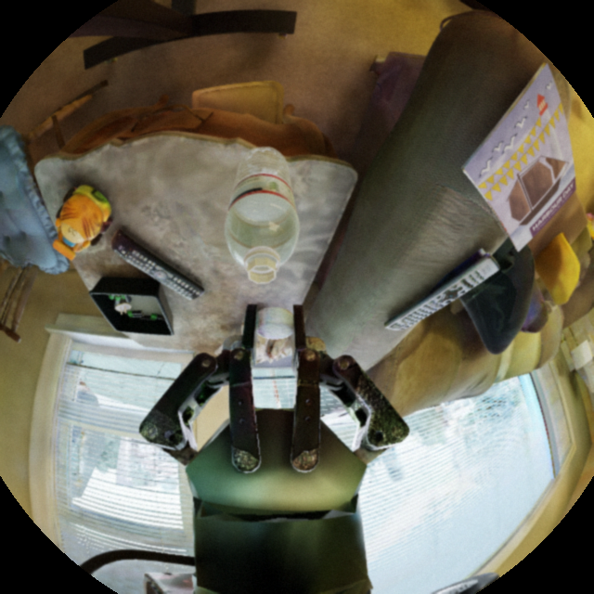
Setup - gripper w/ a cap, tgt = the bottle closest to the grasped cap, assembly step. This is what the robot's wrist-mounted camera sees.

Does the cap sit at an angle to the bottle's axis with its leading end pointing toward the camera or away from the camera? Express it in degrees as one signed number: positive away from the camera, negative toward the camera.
-1

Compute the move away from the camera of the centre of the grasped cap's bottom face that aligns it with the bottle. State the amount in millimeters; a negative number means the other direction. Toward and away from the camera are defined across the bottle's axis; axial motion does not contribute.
-10.3

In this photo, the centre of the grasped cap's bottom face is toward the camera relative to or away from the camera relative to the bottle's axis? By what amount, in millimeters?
away, 10.3 mm

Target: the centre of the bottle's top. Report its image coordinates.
x=262, y=274

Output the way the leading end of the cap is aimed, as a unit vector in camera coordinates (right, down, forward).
[-0.04, -0.83, 0.56]

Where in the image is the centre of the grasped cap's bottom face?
x=274, y=317

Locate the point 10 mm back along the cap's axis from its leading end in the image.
x=274, y=330

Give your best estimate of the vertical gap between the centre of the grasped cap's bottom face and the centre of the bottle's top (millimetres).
29.4 mm

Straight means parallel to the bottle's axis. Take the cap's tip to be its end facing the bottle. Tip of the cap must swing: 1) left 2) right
1
